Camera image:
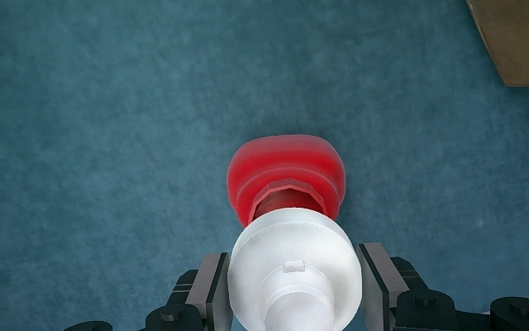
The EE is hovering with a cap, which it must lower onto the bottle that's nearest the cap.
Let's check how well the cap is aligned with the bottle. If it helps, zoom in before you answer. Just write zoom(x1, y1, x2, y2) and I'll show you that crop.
zoom(170, 101, 400, 331)
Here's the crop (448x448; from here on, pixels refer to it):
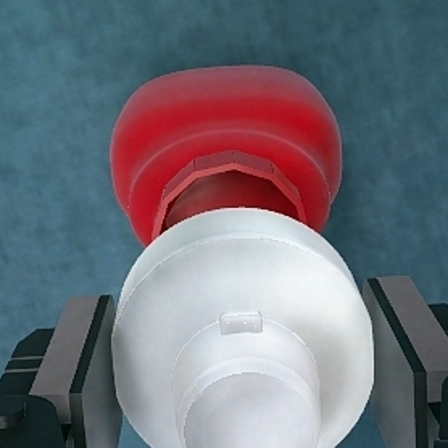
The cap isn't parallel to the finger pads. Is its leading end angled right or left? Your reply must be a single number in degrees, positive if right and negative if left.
-0.2
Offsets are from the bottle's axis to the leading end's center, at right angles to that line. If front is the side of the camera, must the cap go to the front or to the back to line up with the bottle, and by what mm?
To the back, 2.8 mm.
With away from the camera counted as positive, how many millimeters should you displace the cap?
2.8 mm
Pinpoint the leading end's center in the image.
[239, 323]
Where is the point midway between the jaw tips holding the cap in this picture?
[242, 357]
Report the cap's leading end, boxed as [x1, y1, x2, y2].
[117, 206, 361, 434]
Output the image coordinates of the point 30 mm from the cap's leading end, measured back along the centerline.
[247, 412]
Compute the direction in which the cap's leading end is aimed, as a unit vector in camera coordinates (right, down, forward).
[0.02, -0.21, 0.98]
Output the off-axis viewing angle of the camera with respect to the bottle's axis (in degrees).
18.6 degrees
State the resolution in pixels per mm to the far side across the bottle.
4.3
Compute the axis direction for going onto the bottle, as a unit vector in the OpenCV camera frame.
[0.03, -0.20, 0.98]
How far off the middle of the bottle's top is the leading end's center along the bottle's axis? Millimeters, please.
52.3 mm
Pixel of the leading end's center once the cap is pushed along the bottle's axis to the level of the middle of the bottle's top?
[232, 228]
